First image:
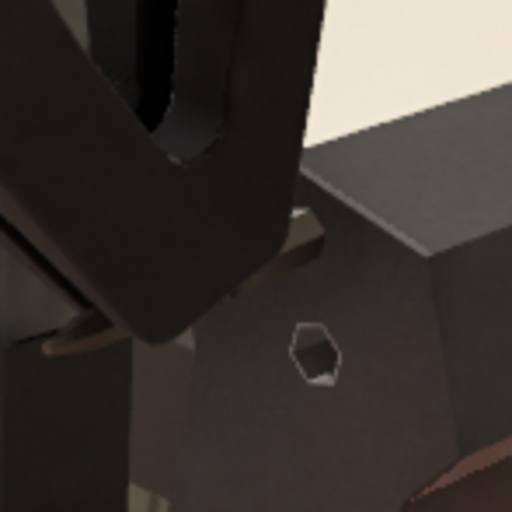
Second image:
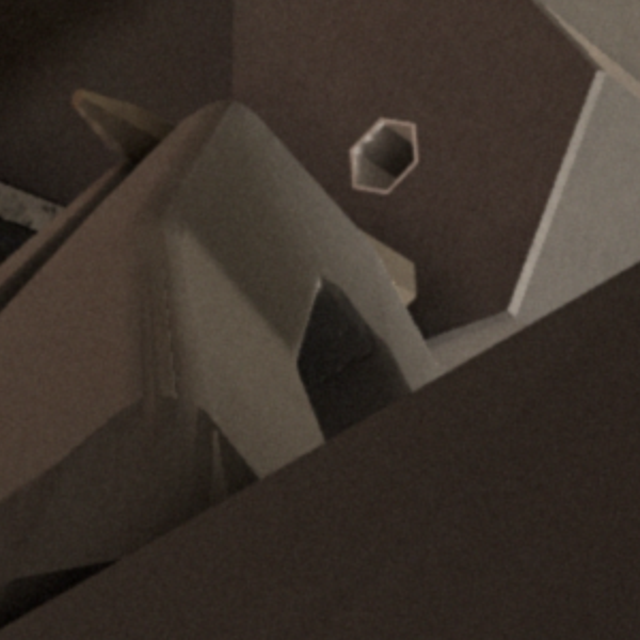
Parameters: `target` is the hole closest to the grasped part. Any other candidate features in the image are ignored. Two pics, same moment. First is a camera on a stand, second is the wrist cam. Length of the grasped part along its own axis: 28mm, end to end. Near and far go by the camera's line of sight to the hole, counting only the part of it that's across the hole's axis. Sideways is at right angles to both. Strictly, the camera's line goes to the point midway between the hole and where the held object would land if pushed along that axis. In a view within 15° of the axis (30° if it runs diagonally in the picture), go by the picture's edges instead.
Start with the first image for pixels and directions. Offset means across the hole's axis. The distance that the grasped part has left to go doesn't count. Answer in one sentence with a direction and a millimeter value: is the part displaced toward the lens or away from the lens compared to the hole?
It is displaced 7.0 mm toward the lens.
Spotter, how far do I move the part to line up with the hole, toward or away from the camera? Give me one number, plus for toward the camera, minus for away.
-7.0 mm
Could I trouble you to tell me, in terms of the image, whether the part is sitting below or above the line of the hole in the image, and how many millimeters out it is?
Above, 9.3 mm
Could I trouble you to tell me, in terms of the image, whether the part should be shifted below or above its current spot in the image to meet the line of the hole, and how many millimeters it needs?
Below, 9.3 mm
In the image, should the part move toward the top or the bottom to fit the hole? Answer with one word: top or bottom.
bottom
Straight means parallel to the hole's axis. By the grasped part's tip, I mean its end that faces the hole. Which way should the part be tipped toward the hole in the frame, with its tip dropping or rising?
dropping
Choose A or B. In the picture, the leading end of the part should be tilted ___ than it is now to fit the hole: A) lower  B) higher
A
